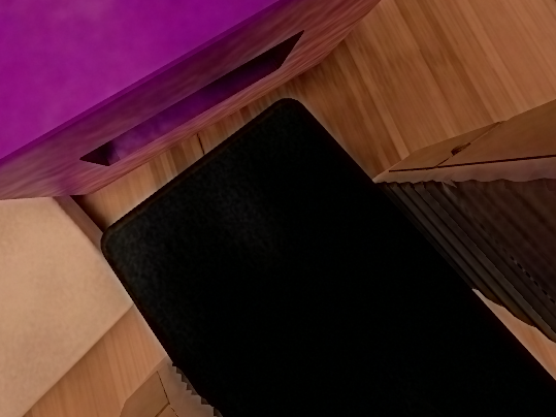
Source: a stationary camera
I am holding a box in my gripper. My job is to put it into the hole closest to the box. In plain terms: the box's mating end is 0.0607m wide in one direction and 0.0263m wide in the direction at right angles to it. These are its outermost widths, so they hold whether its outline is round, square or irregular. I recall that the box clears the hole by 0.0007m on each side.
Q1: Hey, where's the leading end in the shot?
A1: (192, 167)
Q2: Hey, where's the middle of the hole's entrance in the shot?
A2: (193, 107)
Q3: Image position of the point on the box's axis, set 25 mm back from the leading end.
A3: (251, 244)
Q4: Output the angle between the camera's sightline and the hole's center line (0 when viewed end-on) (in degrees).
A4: 78°
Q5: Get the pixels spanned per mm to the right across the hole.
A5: 3.6
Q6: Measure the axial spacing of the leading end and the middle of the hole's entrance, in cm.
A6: 1.4 cm
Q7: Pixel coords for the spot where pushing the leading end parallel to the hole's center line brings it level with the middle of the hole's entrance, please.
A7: (168, 125)
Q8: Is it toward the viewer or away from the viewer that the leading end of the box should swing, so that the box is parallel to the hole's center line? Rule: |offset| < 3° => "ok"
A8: ok
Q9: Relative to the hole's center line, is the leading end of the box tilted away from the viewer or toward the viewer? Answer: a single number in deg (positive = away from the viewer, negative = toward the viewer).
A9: 0
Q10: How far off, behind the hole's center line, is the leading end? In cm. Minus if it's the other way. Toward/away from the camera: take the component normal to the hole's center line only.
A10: 0.4
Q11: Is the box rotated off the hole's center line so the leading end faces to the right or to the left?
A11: left
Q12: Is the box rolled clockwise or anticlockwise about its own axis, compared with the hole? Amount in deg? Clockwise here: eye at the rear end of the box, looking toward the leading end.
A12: clockwise, 6°
